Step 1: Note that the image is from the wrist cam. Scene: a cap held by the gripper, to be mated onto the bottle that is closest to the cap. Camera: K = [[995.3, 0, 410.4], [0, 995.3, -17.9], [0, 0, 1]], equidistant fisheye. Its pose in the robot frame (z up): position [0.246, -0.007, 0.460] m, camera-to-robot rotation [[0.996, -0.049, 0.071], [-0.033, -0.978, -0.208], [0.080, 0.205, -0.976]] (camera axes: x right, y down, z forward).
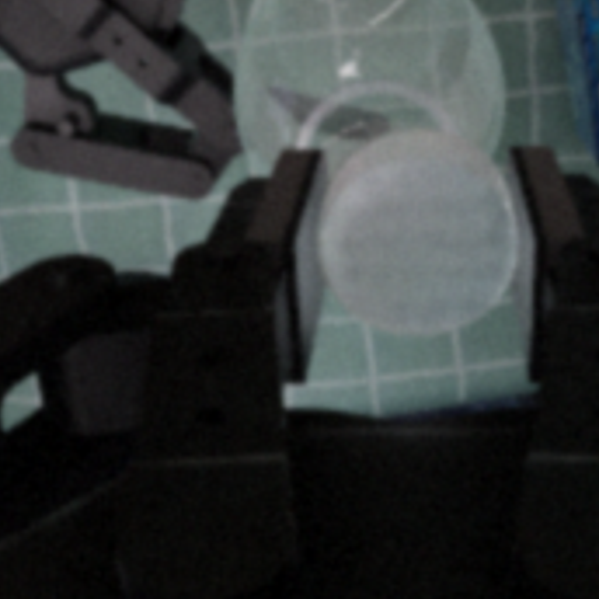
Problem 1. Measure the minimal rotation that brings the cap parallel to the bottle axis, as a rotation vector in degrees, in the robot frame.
[1, 5, 0]
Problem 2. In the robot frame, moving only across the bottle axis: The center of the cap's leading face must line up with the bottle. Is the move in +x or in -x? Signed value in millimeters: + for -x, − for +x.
+4.9
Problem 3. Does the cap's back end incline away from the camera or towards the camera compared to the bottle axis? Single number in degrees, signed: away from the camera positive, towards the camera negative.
-1
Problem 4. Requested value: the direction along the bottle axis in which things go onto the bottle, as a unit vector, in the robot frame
[0.00, 0.00, -1.00]
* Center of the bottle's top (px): (383, 190)
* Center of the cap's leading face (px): (416, 215)
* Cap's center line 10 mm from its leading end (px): (417, 242)
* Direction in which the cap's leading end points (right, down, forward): [0.00, -0.19, 0.98]
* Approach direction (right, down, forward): [-0.08, -0.20, 0.98]
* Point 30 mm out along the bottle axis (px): (394, 274)
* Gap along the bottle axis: 11.0 mm
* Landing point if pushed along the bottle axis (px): (411, 188)
